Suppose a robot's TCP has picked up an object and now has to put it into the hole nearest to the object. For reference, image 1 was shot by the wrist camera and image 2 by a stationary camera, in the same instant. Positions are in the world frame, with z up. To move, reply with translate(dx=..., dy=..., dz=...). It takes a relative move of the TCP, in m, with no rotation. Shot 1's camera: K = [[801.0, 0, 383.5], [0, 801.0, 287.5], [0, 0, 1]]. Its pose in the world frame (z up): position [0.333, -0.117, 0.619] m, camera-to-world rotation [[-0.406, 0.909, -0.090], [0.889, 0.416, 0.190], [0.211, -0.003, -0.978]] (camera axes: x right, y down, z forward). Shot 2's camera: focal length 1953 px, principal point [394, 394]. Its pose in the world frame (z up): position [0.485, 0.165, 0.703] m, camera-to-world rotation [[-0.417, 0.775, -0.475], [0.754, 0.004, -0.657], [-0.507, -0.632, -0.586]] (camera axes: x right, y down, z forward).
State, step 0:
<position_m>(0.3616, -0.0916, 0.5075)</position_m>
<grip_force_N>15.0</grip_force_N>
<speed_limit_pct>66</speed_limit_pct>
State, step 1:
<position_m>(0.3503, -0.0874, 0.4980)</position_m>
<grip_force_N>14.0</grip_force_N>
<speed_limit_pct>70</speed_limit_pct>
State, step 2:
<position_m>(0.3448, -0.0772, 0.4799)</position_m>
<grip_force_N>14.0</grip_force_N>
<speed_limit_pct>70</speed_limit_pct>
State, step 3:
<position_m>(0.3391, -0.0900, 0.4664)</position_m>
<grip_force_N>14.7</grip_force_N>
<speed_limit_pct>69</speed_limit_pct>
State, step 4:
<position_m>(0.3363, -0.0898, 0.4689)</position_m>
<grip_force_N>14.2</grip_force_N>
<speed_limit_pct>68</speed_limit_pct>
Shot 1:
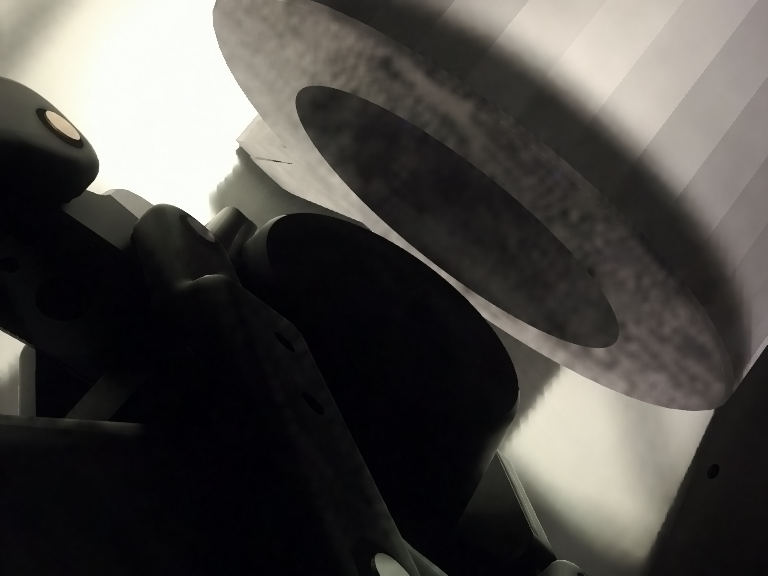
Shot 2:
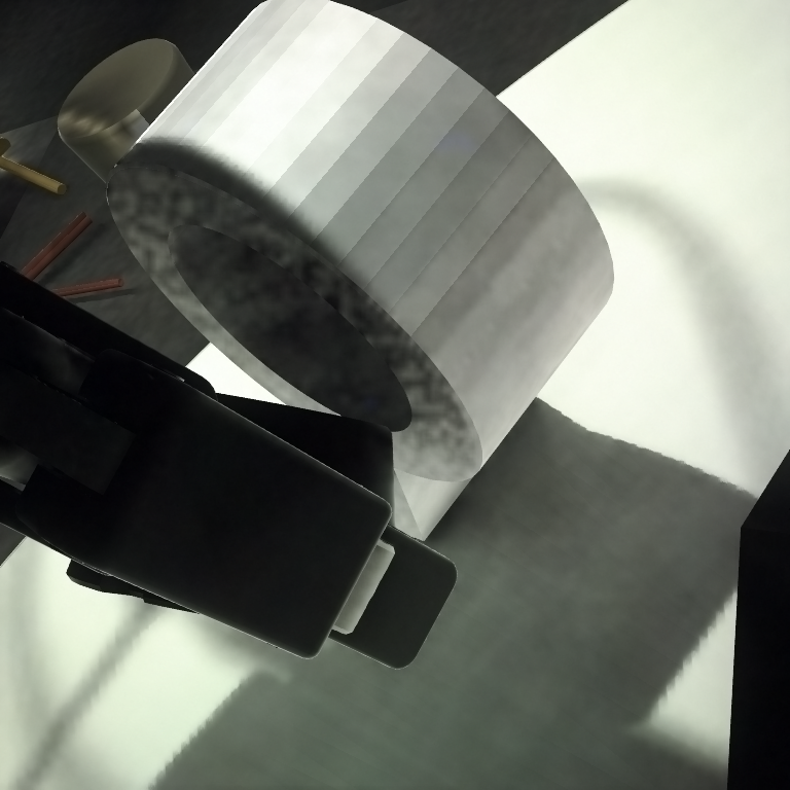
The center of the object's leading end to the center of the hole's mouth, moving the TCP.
translate(dx=-0.0136, dy=0.0008, dz=0.0054)
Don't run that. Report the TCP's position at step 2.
(0.3448, -0.0772, 0.4799)
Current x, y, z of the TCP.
(0.3363, -0.0898, 0.4689)
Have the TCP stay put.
translate(dx=0.0000, dy=0.0000, dz=0.0000)
